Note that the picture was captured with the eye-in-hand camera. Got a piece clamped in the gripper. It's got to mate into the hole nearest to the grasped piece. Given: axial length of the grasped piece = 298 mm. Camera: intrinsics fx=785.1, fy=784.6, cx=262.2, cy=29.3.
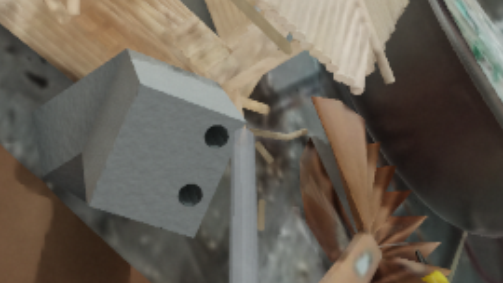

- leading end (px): (243, 137)
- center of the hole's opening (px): (216, 136)
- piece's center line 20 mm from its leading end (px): (243, 178)
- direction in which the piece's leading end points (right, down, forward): [-0.03, -0.46, 0.89]
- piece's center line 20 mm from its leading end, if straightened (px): (259, 161)
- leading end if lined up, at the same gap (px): (221, 145)
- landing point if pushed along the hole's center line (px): (236, 128)
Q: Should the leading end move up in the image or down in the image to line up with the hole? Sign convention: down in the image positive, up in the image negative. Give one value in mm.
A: 2
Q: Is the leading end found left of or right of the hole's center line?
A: right
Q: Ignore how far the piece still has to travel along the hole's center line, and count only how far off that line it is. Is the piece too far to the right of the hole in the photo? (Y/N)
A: Y
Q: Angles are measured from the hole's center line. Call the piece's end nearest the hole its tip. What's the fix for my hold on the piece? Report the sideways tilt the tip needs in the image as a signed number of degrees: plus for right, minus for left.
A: -12.6°
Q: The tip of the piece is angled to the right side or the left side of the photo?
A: It is angled to the right side.
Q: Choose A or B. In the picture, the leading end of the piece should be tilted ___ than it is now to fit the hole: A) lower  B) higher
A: A
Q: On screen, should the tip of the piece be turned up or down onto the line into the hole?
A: down
